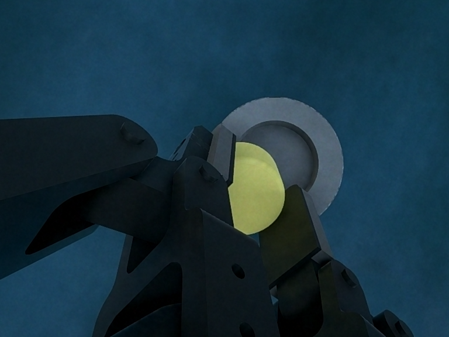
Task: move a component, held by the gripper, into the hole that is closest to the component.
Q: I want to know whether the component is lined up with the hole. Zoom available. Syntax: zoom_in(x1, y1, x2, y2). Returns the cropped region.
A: zoom_in(110, 50, 380, 320)
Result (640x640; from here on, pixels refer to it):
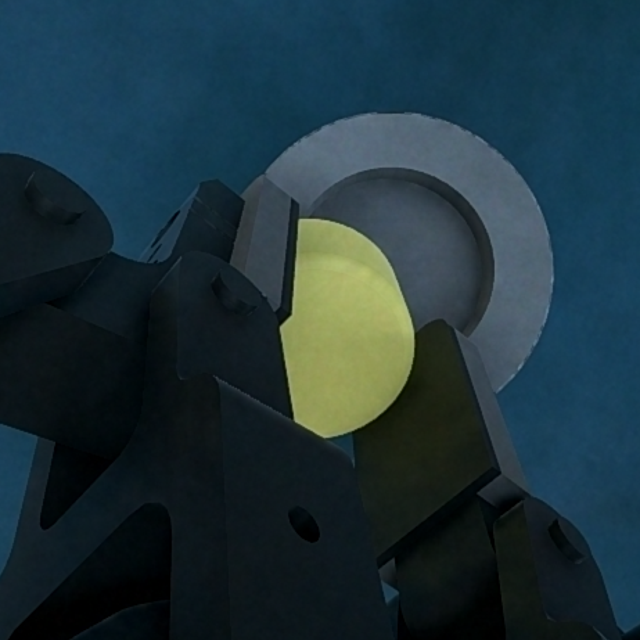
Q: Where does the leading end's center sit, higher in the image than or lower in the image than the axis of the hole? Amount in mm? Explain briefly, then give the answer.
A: Leading end at (306, 307), hole at (391, 267)
Gap along the axis ≈ 9.8 mm
Pushed straight in, it lands at (306, 310)
Its miss has a component of 42.0 px toward the bottom of the picture
Scale that way ≈ 5.56 px/mm
Offset = 42.0 / 5.56 = 7.6 mm
=> 7.6 mm lower
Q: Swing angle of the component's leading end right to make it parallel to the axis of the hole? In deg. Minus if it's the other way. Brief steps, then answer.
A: Leading end at (306, 307)
10 mm back along its center line: (309, 332)
If it were straight, that would be at (306, 304)
The difference has a component of 2.8 px right
At about 6.47 px/mm, that's 2.8 / 6.47 = 0.4 mm
Its tail end leans asin(0.4 / 10) = 2° that way, so its leading end points left
=> 2
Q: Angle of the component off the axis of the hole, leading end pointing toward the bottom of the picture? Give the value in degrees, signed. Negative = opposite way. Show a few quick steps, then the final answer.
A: Leading end at (306, 307)
10 mm back along its center line: (309, 332)
If it were straight, that would be at (306, 304)
The difference has a component of 28.7 px toward the bottom of the picture
At about 6.47 px/mm, that's 28.7 / 6.47 = 4.4 mm
Its tail end leans asin(4.4 / 10) = 26° that way, so its leading end points toward the top of the picture
=> -26
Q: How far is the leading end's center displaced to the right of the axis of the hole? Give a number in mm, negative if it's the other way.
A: -15.1
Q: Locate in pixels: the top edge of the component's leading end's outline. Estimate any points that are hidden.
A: (308, 218)
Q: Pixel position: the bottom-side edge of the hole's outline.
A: (392, 370)
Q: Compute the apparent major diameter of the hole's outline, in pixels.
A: 206
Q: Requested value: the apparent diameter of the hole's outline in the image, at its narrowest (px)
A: 202
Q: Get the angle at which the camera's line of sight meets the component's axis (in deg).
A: 24
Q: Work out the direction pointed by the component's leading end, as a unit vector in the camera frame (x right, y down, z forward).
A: [0.00, -0.37, 0.93]
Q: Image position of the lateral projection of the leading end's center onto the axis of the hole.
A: (397, 261)
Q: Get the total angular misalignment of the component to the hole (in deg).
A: 26
